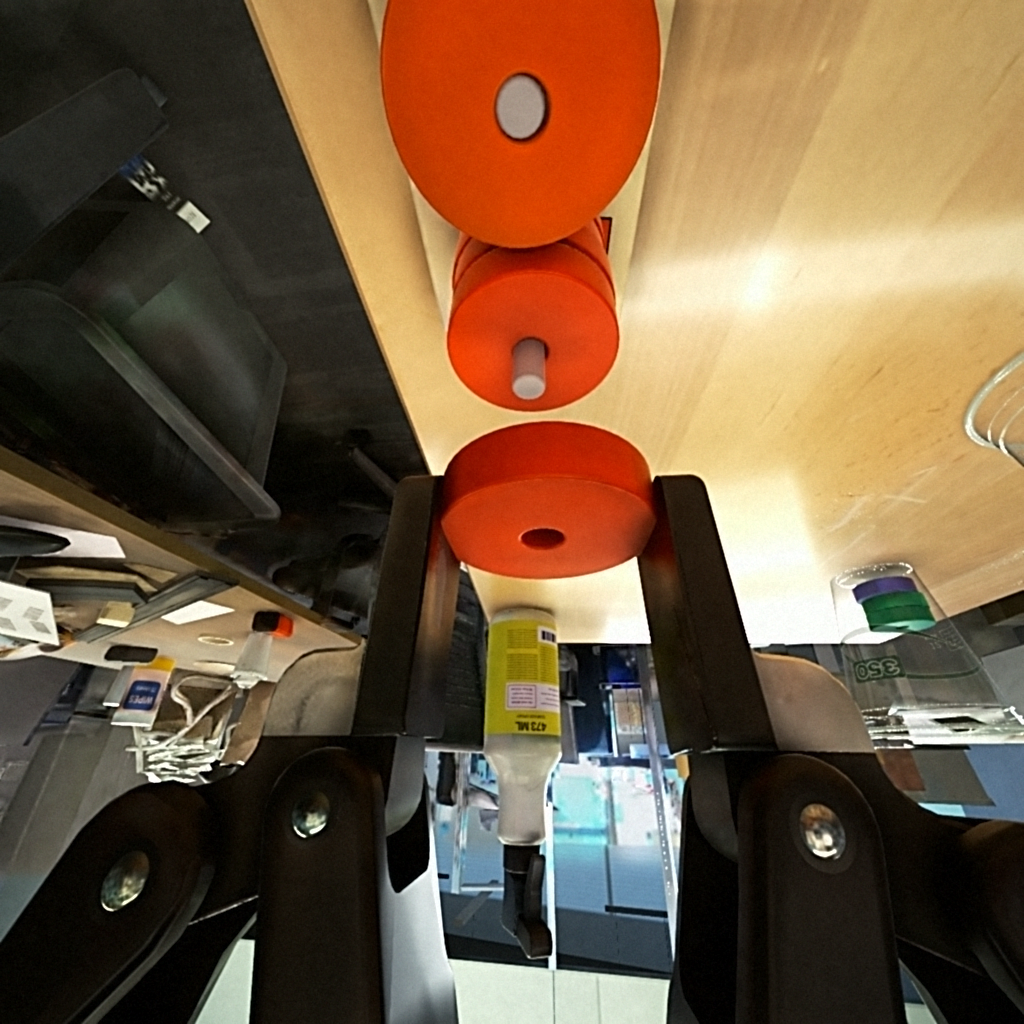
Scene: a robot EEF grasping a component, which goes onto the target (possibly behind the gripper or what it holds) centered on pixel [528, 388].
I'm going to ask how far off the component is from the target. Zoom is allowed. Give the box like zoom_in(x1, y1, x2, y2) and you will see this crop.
zoom_in(400, 290, 750, 640)
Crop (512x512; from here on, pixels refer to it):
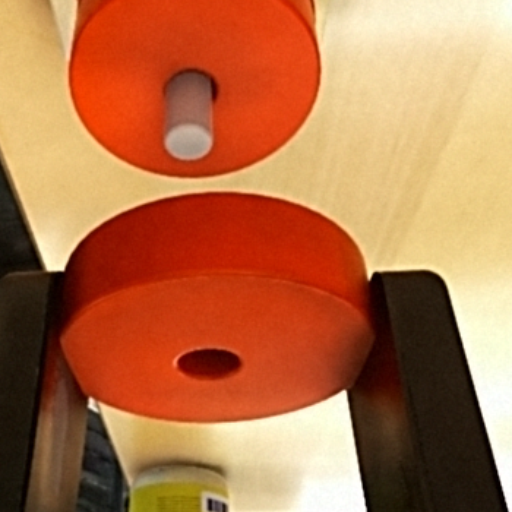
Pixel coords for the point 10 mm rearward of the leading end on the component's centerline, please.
(214, 363)
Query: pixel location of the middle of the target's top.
(188, 143)
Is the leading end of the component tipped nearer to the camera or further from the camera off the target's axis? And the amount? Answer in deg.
Further, 1 degree
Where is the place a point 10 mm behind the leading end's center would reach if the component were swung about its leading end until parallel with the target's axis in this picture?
(213, 363)
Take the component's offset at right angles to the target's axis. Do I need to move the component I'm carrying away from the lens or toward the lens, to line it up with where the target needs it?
I need to move it toward the lens.
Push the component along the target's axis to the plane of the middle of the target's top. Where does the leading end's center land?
(208, 154)
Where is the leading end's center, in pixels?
(212, 291)
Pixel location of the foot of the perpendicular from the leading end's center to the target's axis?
(189, 282)
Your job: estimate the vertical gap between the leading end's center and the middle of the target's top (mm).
23.3 mm
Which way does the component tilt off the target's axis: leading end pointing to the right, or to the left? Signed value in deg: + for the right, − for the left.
0
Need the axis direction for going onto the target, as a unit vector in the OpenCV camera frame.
[0.02, -0.87, 0.50]
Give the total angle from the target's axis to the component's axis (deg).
1 degree
